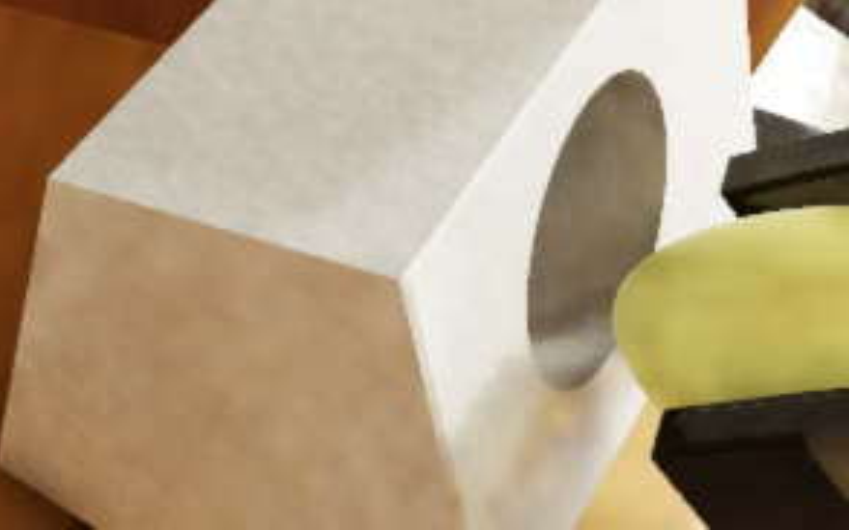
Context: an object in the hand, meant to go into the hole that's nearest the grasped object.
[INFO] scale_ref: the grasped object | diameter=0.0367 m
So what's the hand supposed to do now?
Shift the object 7.7 mm toward the top of the picture and 10.3 mm toward the viewer. Then push it straight in.
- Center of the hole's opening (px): (601, 231)
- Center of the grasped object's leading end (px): (617, 302)
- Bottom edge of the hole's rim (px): (561, 392)
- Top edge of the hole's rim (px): (641, 72)

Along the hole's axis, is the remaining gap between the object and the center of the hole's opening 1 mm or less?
Yes
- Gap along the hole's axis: 0.2 mm
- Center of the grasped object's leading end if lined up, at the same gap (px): (603, 232)
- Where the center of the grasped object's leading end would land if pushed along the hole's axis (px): (616, 302)
